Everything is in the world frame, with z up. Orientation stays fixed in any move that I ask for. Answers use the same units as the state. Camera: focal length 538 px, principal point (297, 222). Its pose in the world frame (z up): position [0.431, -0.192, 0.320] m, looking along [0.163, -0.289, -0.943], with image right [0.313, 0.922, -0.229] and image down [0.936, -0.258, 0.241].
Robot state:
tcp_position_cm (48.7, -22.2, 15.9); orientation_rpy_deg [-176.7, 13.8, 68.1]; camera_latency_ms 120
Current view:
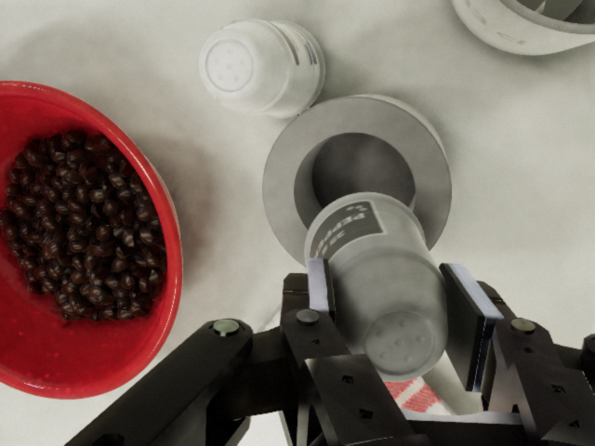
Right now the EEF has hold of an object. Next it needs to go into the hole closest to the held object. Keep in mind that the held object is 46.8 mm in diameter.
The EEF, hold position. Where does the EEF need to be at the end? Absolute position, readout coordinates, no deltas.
(48.7, -22.2, 15.9)

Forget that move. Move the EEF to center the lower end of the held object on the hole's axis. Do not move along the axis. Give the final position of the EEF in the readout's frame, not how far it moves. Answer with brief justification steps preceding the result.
Now at (48.7, -22.2, 15.9)
Move by (-2.0, 0.0, 0.0)
x: 48.7 - 2.0 = 46.7
y: -22.2 + 0.0 = -22.2
z: 15.9 + 0.0 = 15.9
So: (46.7, -22.2, 15.9)

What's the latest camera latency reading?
120 ms
